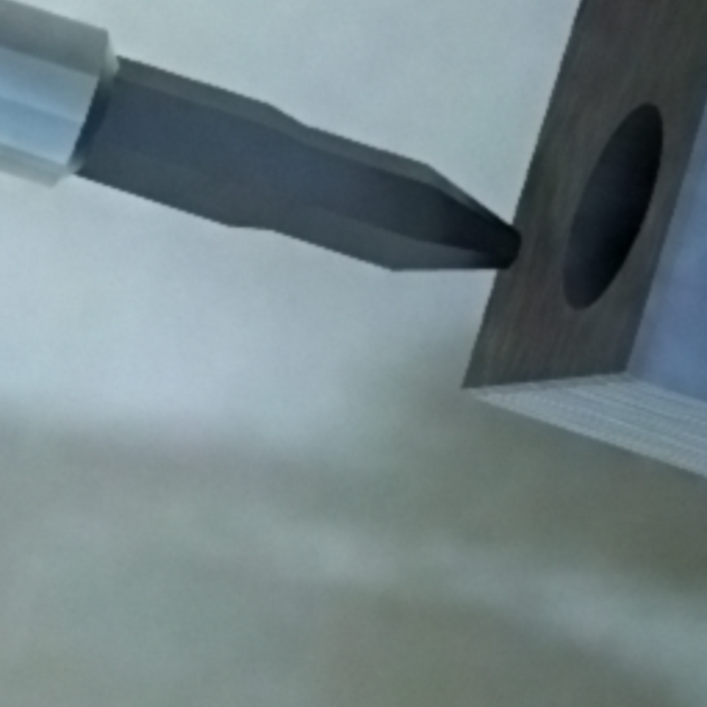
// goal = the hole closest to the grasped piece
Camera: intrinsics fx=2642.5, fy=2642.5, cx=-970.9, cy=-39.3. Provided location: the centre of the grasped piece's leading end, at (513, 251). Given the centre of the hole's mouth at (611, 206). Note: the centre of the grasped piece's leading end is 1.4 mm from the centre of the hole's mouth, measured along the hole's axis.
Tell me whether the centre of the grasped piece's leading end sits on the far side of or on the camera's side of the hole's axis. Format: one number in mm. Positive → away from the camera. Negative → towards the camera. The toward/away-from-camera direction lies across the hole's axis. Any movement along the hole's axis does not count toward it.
+7.7
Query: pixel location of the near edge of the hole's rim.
(645, 215)
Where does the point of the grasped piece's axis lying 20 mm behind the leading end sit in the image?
(110, 119)
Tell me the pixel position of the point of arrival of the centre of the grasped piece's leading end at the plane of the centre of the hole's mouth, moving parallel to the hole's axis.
(542, 260)
